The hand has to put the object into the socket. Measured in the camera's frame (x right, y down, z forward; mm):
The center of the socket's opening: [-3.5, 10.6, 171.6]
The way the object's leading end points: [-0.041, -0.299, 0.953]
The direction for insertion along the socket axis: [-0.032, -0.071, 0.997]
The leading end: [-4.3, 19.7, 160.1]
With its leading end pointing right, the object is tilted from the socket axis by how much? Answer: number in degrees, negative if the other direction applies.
-1

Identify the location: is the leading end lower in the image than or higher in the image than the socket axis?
lower

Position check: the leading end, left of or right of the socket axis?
left

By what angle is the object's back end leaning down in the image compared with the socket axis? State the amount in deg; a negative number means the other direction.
+13
